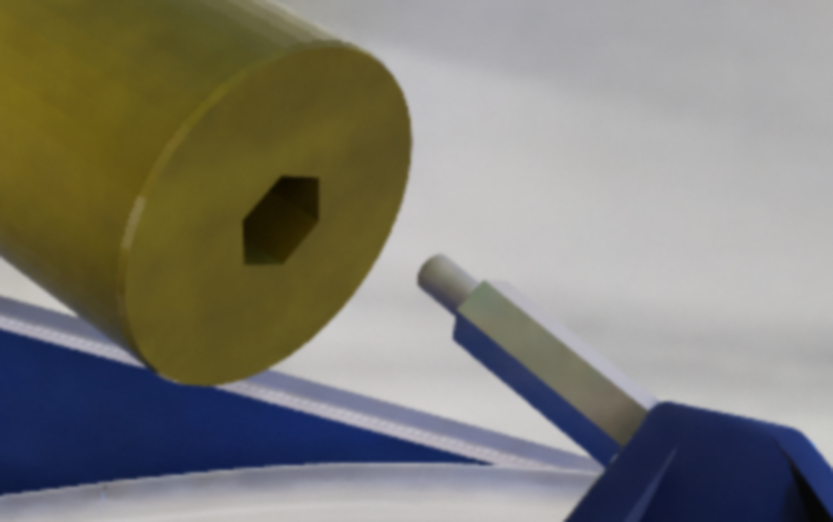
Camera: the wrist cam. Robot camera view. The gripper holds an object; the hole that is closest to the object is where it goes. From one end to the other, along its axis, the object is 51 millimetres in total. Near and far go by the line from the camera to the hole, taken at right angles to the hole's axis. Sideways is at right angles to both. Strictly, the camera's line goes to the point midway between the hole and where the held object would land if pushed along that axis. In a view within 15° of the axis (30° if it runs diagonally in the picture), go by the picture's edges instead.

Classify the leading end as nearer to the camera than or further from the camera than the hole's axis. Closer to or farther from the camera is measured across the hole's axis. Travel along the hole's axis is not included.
Nearer

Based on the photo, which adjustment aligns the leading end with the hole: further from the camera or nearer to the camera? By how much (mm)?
1.6 mm further

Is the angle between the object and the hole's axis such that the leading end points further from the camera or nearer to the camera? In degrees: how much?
0 deg

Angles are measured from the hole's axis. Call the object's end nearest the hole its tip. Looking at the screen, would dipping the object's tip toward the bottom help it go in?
Yes

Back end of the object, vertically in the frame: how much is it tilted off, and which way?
6°, down

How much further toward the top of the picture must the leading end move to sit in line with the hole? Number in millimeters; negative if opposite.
-2.7

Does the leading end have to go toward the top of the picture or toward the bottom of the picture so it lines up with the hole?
Down
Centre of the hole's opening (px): (282, 221)
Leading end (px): (430, 269)
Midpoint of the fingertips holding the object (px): (690, 480)
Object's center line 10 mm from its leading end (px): (529, 350)
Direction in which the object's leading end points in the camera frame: [-0.72, -0.52, 0.46]
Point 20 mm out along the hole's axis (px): (478, 346)
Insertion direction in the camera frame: [-0.78, -0.43, 0.45]
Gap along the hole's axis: 14.3 mm
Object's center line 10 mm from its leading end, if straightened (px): (538, 336)
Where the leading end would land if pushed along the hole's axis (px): (290, 183)
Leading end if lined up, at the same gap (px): (419, 308)
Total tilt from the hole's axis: 6 deg
